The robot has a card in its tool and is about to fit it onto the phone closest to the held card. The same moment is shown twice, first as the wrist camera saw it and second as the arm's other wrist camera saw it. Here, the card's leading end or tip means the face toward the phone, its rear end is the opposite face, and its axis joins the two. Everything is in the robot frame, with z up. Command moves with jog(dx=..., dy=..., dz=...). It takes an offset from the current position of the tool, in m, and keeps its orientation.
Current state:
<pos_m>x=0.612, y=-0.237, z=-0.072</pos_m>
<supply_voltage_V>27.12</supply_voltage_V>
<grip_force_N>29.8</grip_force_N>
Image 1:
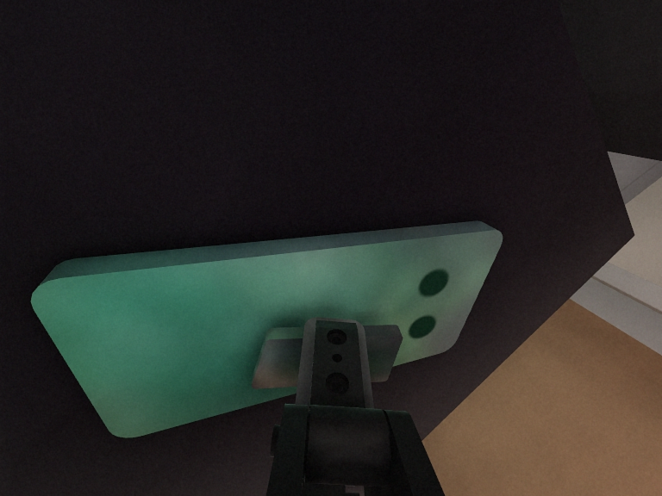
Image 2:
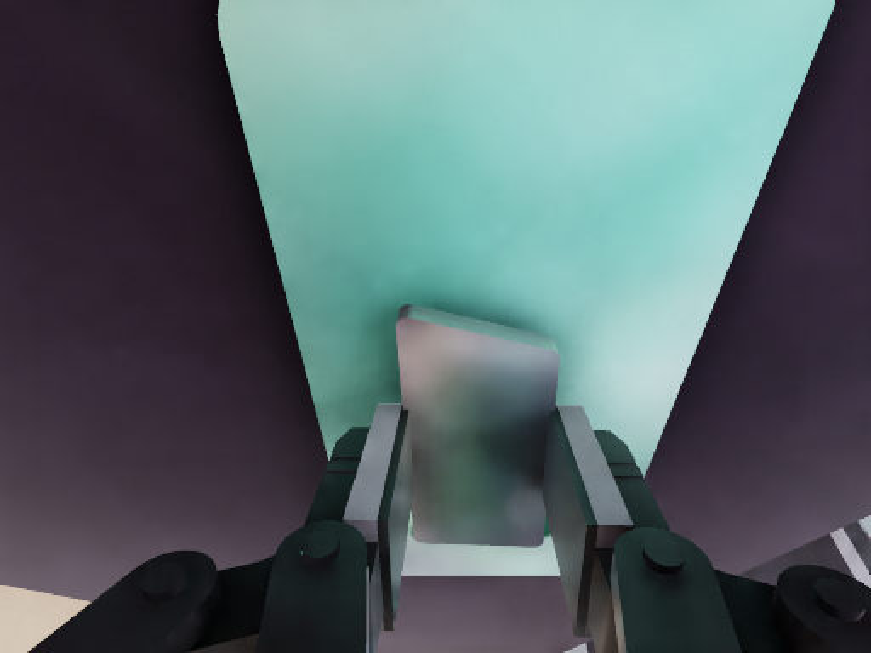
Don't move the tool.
jog(dx=0.000, dy=0.000, dz=0.000)
